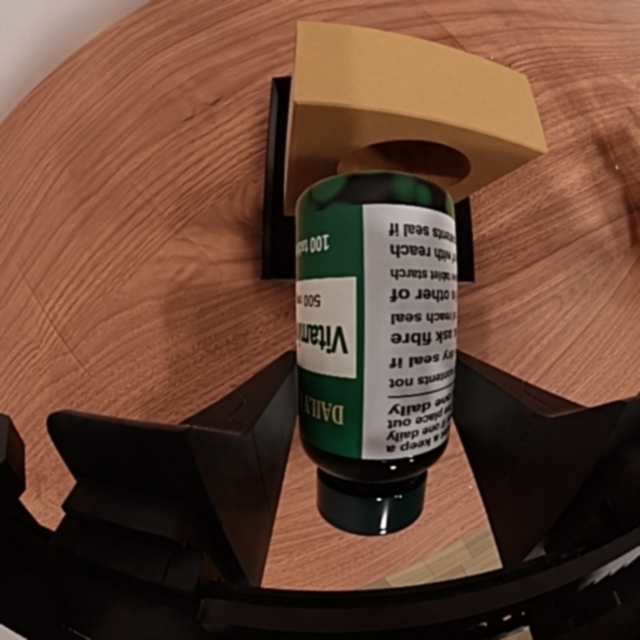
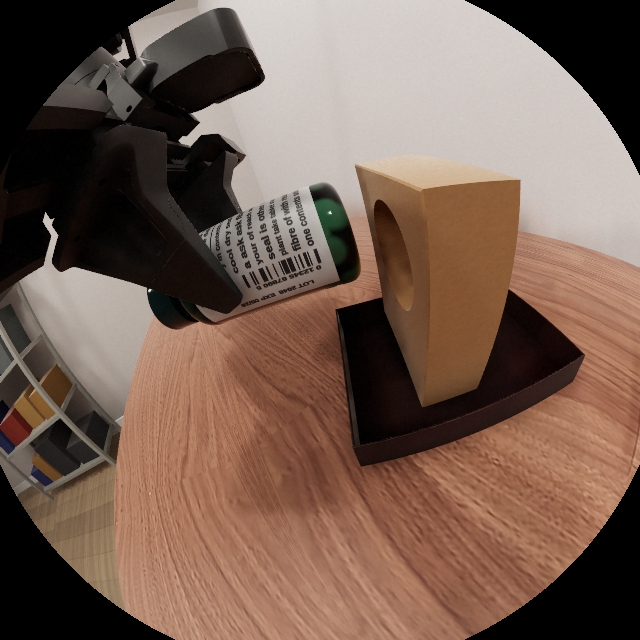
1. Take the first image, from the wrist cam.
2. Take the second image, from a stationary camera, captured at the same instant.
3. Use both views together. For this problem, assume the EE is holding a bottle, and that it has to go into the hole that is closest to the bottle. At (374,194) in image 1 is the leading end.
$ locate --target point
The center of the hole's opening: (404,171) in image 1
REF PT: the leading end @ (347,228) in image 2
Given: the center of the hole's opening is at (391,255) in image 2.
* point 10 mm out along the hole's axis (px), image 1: (406,196)
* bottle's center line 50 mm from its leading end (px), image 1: (376,352)
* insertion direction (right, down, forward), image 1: [0.00, -1.00, -0.03]
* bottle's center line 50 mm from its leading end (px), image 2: (250,262)
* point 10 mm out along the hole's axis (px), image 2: (370,260)
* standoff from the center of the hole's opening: 0.0147 m
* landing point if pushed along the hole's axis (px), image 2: (377,220)
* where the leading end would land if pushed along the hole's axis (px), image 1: (372,153)
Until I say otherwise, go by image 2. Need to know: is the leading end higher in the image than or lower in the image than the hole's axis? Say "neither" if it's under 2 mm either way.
higher
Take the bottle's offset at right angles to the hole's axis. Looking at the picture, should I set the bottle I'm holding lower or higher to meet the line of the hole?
lower
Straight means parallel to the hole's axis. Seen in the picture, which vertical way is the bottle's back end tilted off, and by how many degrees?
Down, 2°
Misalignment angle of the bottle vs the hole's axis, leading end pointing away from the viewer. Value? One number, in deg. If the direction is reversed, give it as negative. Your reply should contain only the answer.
0
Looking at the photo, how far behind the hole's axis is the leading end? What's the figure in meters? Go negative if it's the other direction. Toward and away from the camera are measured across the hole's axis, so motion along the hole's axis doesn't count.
0.0097
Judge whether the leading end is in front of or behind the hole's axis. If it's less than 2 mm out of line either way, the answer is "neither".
behind
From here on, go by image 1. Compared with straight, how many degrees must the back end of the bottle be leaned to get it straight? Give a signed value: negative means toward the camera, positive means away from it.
-2°
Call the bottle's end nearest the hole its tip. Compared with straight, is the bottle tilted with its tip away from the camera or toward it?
It's tilted with its tip toward the camera.
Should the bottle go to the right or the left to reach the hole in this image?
The right
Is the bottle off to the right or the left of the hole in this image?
The left
